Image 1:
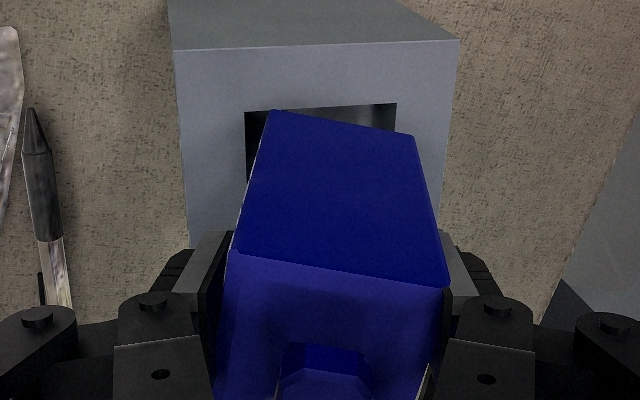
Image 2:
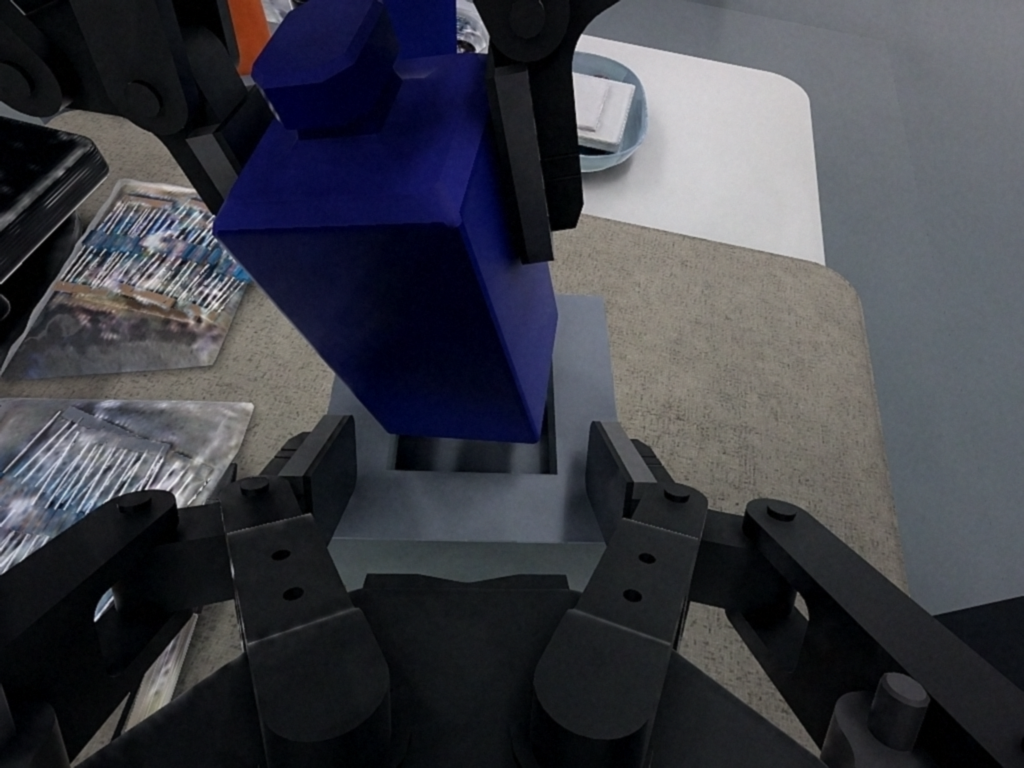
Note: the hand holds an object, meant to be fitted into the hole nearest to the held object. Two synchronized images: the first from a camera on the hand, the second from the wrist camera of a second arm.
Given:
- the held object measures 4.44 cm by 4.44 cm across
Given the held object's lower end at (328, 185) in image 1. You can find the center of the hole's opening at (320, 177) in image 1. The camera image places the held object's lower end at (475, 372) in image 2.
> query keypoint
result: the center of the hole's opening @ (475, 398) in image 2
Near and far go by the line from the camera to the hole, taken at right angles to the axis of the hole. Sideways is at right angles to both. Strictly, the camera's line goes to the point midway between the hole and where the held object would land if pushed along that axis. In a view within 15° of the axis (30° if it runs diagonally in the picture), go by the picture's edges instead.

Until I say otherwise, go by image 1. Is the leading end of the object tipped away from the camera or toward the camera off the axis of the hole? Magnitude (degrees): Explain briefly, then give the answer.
Leading end at (328, 185)
50 mm back along its center line: (324, 278)
If it were straight, that would be at (378, 275)
The difference has a component of 18.5 px toward the camera
At about 3.21 px/mm, that's 18.5 / 3.21 = 5.8 mm
Its tail end leans asin(5.8 / 50) = 7° that way, so its leading end points away from the camera
Answer: away, 7 degrees
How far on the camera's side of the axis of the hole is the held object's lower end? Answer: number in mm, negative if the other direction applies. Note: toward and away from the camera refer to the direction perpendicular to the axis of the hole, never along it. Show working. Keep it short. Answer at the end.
Image 1: leading end at (328, 185), hole at (320, 177)
Image 2: leading end at (475, 372), hole at (475, 398)
Let g be the gap along the axis, d the offset away from image 1's camera, and s the offset to the right in image 1
s ≈ 1.0 mm
In image 1 it looks 3.5 mm out along the axis: 0.49 g + 0.87 d = 3.5
In image 2 it looks 7.8 mm out along the axis: 0.5 g - 0.78 d + 0.38 s = 7.8
Solving: g = 11.2 mm, d = -2.3 mm
Answer: 2.3
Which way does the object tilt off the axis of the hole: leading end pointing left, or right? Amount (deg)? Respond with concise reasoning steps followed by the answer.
Leading end at (328, 185)
50 mm back along its center line: (324, 278)
If it were straight, that would be at (378, 275)
The difference has a component of 48.3 px left
At about 4.07 px/mm, that's 48.3 / 4.07 = 11.9 mm
Its tail end leans asin(11.9 / 50) = 14° that way, so its leading end points right
Answer: right, 14 degrees
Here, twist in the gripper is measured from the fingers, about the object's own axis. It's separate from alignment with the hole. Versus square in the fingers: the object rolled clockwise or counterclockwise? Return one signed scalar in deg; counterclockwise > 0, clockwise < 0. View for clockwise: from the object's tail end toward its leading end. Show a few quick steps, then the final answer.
Across its leading end, its midline runs from (258, 173) to (397, 198)
Square in the fingers, that would run from (258, 184) to (399, 186)
So it's rolled about 11° clockwise
Answer: -11
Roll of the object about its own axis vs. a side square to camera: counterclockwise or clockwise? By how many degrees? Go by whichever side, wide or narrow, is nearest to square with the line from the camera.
clockwise, 9 degrees
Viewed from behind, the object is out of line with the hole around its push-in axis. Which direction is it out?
Clockwise
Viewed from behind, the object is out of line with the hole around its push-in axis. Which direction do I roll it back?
Counterclockwise
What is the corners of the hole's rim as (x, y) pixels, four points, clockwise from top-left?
(243, 111), (397, 101), (386, 233), (248, 248)
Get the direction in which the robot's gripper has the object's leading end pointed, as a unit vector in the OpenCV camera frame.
[0.03, -0.47, 0.88]
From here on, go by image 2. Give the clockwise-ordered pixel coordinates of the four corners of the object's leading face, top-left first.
(424, 311), (559, 312), (539, 446), (386, 435)
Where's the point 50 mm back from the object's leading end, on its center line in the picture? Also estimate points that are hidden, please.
(418, 250)
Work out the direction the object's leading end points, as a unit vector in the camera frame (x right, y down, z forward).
[0.19, 0.51, 0.84]
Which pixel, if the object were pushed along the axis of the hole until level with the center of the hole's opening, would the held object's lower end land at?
(475, 391)
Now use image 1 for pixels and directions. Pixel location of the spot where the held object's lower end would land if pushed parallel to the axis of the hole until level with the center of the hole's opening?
(320, 170)
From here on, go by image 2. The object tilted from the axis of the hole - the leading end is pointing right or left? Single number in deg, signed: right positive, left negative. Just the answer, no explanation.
15
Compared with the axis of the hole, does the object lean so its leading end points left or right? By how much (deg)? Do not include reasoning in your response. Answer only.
right, 15 degrees
